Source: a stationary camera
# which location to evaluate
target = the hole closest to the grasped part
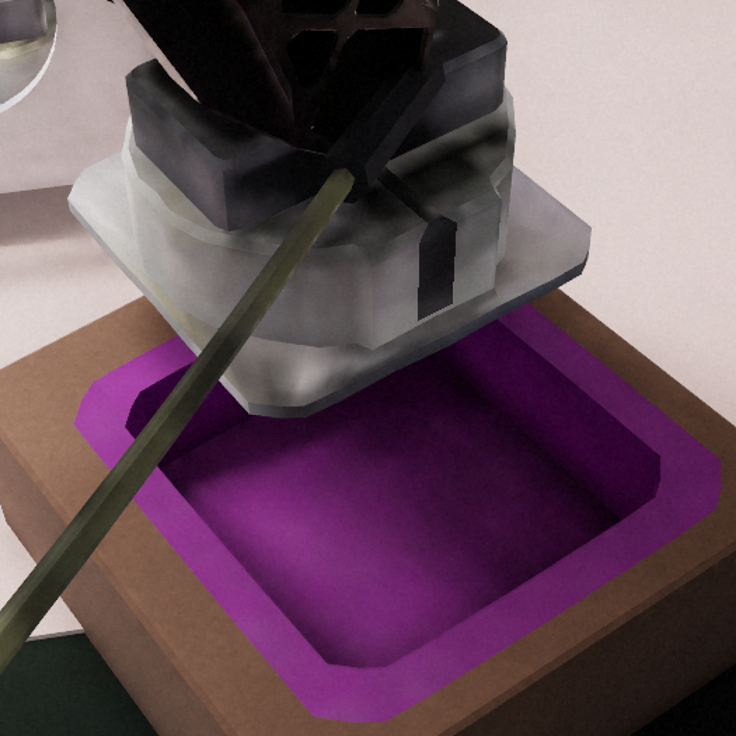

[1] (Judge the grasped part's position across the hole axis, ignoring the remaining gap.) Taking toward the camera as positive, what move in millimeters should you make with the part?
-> 19.3 mm
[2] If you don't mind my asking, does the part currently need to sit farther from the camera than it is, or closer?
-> closer
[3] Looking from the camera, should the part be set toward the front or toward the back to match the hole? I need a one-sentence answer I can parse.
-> It should be set toward the front.
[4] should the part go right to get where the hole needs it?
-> yes
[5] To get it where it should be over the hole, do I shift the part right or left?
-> right
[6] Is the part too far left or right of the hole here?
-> left
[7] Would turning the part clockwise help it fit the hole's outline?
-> No.
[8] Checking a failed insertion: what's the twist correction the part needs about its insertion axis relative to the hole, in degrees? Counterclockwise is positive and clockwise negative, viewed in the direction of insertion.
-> 2°
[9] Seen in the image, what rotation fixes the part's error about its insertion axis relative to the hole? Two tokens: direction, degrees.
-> anticlockwise 2
